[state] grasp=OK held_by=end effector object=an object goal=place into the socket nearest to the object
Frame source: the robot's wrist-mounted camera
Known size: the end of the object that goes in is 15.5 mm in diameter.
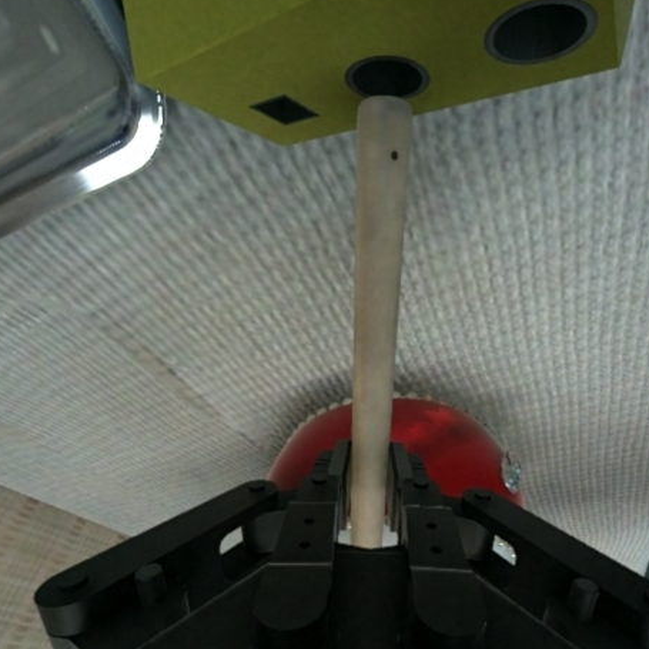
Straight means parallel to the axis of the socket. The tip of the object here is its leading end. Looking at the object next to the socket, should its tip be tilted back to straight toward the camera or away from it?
Its tip should be tilted back away from the camera.

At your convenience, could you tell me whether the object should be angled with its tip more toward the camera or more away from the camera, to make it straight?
Away

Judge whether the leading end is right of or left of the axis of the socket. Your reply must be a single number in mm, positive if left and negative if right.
0.3

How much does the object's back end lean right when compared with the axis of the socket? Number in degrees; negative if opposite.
-1

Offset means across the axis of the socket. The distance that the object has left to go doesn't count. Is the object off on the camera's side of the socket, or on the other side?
the other side

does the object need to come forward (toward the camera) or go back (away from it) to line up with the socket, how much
forward, 4.2 mm
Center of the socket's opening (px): (387,80)
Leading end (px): (385,102)
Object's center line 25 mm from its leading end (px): (380,208)
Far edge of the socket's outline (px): (386,97)
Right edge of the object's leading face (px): (412,103)
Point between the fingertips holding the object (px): (369,468)
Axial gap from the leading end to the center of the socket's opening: 2.9 mm
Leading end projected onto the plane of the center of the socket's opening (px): (386,88)
